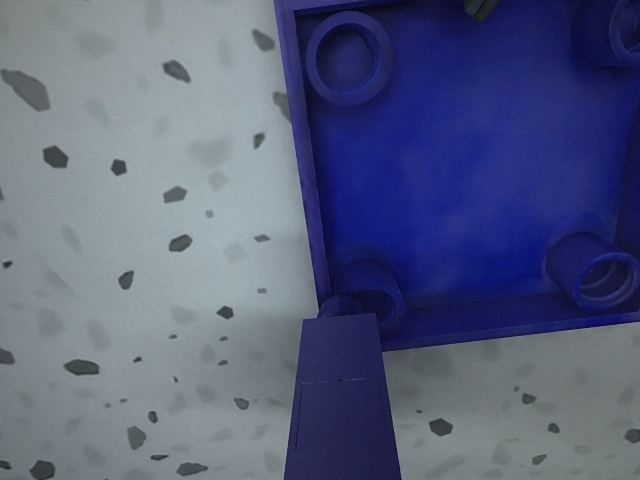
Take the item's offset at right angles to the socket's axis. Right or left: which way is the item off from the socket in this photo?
It's off to the left.
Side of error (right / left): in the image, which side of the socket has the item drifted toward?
Left
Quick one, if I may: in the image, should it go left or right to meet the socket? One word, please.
right
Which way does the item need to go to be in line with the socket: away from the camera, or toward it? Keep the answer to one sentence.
It needs to go away from the camera.
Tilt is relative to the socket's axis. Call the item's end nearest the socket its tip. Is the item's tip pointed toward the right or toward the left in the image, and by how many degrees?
Toward the right, 3°
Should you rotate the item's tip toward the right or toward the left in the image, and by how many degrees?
Toward the left, 3°
